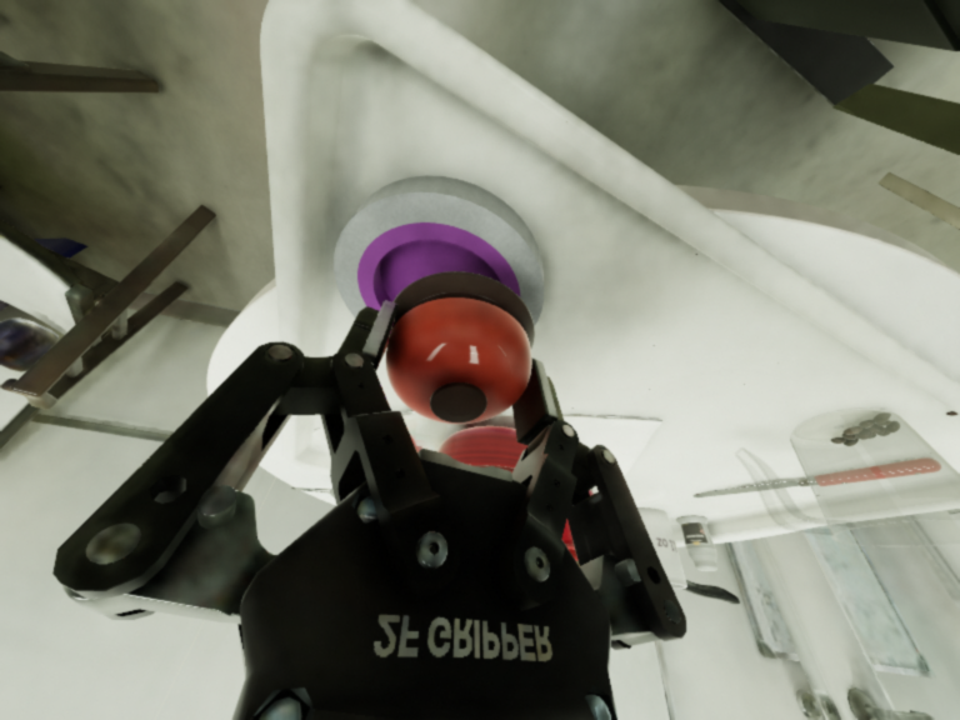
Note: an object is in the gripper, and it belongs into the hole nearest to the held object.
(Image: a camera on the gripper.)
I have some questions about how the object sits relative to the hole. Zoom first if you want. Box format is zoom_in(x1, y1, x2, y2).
zoom_in(320, 70, 690, 440)
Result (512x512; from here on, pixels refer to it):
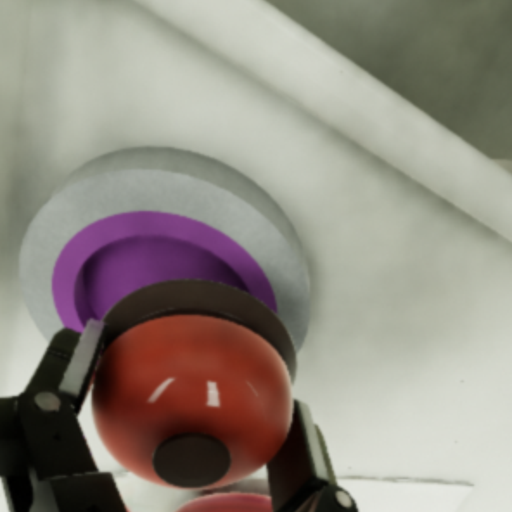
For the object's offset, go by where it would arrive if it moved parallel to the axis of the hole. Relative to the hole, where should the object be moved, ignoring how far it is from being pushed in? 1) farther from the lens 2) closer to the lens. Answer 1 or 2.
1
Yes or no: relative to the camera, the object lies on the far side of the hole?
No
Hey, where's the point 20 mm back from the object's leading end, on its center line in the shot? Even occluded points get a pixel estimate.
(192, 406)
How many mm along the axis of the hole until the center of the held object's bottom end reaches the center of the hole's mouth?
28.1 mm
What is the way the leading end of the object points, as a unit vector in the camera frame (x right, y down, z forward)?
[0.00, -0.70, 0.72]
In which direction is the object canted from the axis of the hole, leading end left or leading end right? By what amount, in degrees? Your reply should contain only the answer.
3.2° left
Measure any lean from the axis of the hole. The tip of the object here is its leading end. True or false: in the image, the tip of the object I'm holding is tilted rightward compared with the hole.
False
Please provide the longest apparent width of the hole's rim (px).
187
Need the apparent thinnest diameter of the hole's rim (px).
138
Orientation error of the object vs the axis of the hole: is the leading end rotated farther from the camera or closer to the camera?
Farther
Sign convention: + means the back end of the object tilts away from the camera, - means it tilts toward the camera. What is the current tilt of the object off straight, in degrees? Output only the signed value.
-7.3
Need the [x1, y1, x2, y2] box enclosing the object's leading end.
[93, 276, 294, 432]
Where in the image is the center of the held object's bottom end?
(194, 367)
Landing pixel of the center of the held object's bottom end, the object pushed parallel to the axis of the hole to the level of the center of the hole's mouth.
(203, 316)
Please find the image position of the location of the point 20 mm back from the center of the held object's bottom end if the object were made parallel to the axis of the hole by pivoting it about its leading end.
(187, 411)
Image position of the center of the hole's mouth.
(165, 319)
